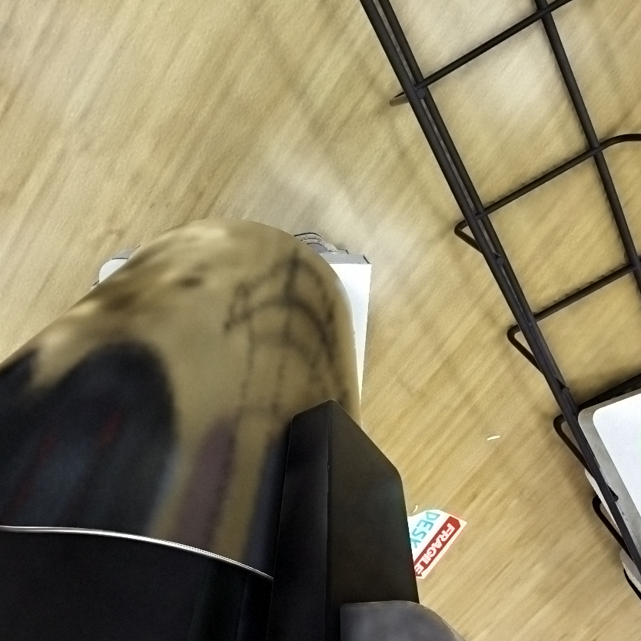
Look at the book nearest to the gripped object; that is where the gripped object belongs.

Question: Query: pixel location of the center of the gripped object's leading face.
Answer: [233, 331]
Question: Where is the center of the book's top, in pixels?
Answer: [239, 395]
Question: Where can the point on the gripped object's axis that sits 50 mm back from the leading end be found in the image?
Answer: [185, 467]
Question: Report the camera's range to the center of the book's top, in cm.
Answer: 16.4 cm
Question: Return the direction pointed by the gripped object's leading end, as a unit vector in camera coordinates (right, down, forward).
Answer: [0.04, -0.42, 0.91]
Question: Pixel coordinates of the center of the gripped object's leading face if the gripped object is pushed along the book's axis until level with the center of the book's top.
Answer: [236, 316]
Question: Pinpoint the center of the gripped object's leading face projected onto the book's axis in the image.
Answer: [236, 415]
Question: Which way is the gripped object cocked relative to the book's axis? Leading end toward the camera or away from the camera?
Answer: Toward
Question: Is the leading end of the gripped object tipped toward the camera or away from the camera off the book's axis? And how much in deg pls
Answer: Toward, 9.9°
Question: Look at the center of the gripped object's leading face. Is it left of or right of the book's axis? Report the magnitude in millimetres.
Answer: Left, 5.6 mm
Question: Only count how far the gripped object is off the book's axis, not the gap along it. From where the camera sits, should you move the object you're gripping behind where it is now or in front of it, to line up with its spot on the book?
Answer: Behind
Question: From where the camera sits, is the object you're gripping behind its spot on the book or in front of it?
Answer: In front
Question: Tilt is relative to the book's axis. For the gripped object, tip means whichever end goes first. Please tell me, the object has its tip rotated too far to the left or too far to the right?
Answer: Too far to the right.
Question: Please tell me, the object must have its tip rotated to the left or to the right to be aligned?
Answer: To the left.
